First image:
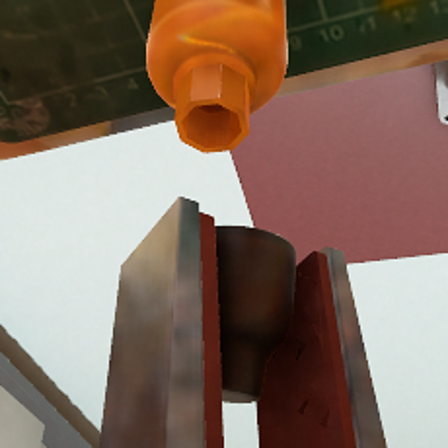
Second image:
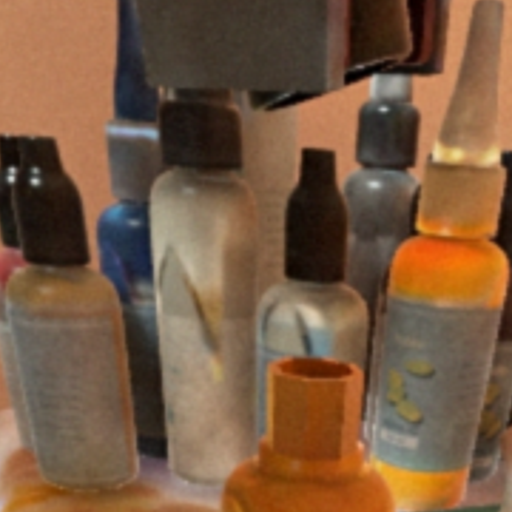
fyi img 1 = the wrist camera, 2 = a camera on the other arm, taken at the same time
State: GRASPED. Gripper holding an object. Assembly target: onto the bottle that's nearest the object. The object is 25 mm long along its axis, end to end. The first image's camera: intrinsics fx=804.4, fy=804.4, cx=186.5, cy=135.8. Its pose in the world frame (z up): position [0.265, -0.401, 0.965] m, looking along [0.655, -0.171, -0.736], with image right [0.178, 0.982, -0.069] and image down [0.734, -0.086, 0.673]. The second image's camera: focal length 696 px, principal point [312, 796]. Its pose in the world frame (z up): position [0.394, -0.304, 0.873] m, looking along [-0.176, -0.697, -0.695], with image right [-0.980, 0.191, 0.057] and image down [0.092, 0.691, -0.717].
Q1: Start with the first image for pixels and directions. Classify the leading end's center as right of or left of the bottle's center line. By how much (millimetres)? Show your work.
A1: Leading end at [239, 247], bottle at [211, 126]
Gap along the axis ≈ 30.2 mm
Pushed straight on, it lands at [242, 128]
Its miss has a component of 31.2 px right
Scale that way ≈ 5.07 px/mm
Offset = 31.2 / 5.07 = 6.2 mm
Answer: right, 6.2 mm
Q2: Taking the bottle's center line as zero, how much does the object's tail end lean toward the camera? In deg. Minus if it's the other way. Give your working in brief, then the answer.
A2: If it were straight, the object would be seen about 50° from end-on
It's seen about 68° from end-on
Its tail end leans 68 - 50 = 18° away from the camera, so its leading end points toward the camera
Answer: -18
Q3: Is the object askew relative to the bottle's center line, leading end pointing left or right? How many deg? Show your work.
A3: Leading end at [239, 247]
20 mm back along its center line: [228, 365]
If it were straight, that would be at [236, 349]
The difference has a component of 6.4 px left
At about 6.48 px/mm, that's 6.4 / 6.48 = 1.0 mm
Its tail end leans asin(1.0 / 20) = 3° that way, so its leading end points right
Answer: right, 3 degrees
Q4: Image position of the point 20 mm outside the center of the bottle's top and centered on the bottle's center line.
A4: [206, 200]
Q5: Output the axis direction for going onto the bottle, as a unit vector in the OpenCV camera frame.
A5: [0.07, -0.67, 0.74]
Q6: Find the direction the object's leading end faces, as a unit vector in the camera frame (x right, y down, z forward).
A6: [0.12, -0.86, 0.49]
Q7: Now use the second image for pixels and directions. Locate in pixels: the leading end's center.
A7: [330, 85]
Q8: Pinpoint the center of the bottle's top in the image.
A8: [315, 368]
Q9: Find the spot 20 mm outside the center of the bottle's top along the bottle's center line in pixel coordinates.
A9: [324, 196]
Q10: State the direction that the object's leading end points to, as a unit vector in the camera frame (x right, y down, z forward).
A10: [0.25, 0.73, 0.64]
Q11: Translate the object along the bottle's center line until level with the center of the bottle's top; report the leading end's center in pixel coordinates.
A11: [314, 379]
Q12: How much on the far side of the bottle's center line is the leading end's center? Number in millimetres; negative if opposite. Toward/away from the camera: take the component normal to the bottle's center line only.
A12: -6.2
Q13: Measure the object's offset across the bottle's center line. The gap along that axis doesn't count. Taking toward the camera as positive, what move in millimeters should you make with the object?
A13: -6.2 mm
